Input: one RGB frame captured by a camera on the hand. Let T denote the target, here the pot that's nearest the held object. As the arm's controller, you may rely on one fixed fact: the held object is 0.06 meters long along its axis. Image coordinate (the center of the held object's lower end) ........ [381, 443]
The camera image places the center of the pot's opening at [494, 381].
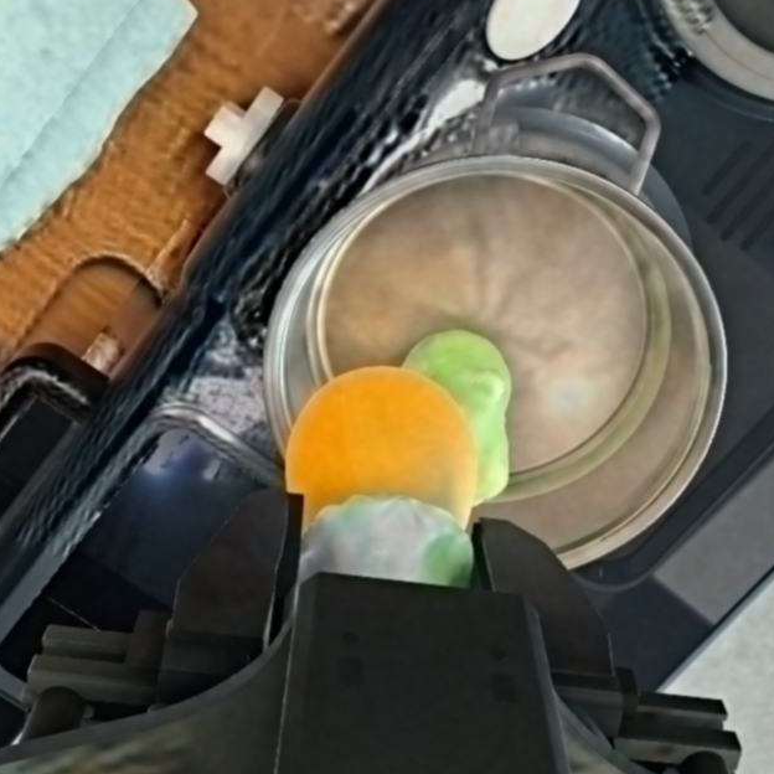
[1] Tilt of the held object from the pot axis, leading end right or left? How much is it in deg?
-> 1 degree left

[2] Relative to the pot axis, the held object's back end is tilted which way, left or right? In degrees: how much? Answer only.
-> 1 degree right

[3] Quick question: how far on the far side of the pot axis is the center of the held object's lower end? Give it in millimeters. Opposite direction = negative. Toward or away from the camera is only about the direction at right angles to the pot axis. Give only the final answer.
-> 9.3

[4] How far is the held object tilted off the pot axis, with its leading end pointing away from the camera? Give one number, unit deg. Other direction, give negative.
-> -1

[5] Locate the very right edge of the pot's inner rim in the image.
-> [716, 368]

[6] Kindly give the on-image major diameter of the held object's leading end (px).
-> 173

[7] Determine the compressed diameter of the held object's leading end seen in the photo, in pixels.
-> 155

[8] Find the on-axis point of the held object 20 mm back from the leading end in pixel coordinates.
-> [381, 492]

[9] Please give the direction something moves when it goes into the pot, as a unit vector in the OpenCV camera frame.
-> [0.01, -0.27, 0.96]

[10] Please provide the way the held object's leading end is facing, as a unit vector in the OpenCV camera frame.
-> [-0.01, -0.29, 0.96]

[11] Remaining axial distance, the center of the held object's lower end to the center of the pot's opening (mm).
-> 7.6 mm

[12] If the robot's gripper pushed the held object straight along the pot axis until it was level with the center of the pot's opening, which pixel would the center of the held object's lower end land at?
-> [382, 427]
